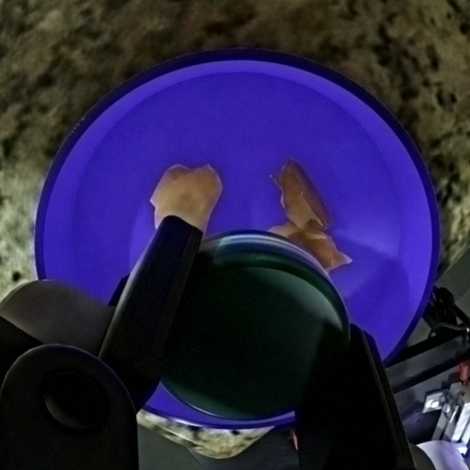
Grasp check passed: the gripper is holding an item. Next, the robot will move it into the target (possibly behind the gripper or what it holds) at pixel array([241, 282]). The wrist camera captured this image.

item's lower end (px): (245, 315)
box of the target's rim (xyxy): [43, 60, 431, 424]
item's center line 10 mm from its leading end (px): (248, 342)
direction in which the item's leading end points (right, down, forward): [-0.13, -0.40, 0.91]
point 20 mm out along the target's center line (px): (246, 324)
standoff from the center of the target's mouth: 16.2 mm
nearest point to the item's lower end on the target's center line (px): (245, 315)
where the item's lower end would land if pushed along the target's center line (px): (241, 282)
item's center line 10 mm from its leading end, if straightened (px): (248, 342)
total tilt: 0.6 degrees
